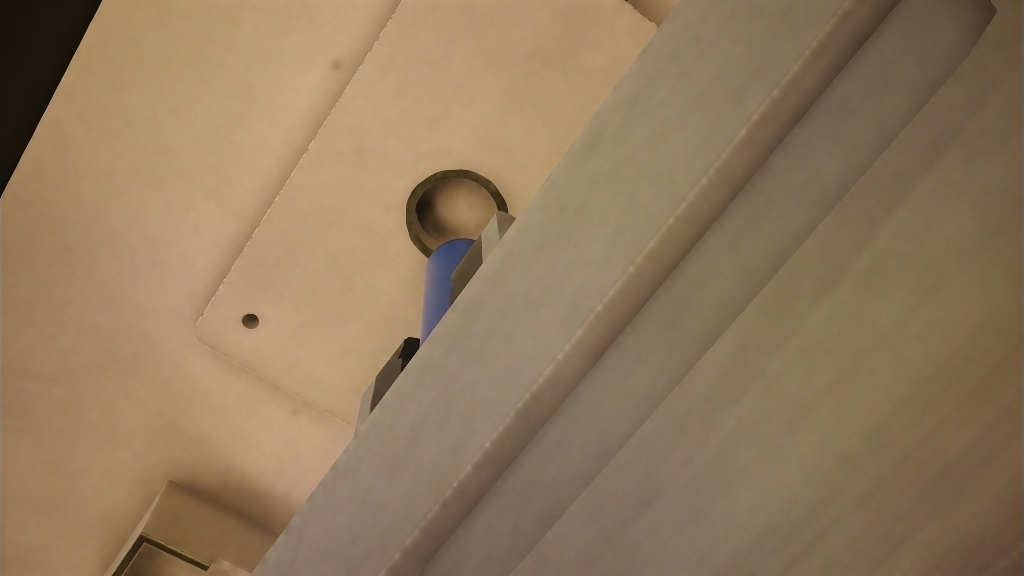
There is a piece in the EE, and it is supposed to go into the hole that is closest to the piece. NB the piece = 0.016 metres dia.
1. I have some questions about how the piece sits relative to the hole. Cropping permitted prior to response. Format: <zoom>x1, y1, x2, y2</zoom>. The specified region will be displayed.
<zoom>330, 150, 570, 390</zoom>
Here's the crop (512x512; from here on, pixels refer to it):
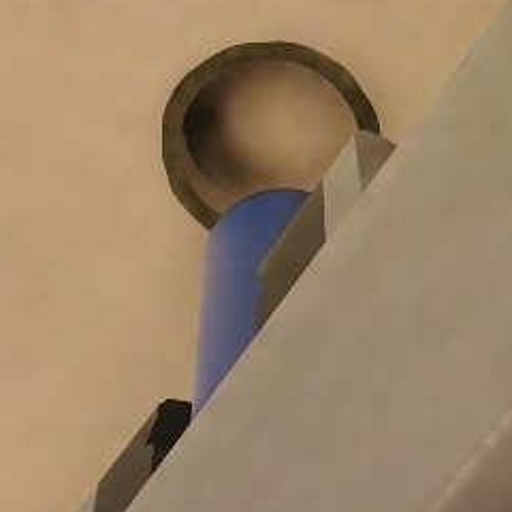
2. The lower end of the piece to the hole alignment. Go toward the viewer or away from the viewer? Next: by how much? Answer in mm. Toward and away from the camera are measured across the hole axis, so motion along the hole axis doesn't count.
Toward, 10.0 mm
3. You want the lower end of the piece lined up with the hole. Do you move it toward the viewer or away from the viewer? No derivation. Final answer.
Toward
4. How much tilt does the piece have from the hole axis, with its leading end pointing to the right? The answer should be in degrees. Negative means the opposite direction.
-1
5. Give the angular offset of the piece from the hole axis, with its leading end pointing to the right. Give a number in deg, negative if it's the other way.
-1
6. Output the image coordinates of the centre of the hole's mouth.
[269, 147]
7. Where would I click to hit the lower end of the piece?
[284, 262]
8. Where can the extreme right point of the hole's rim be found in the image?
[360, 148]
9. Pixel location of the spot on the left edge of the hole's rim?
[178, 145]
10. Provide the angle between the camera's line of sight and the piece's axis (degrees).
23°
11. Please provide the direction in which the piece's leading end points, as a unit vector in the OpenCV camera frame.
[-0.06, -0.41, 0.91]
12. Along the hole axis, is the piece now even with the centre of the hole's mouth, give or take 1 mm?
No
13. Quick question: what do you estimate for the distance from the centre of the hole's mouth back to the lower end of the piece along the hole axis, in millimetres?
5.6 mm
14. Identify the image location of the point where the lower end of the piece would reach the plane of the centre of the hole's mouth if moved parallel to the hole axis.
[284, 241]
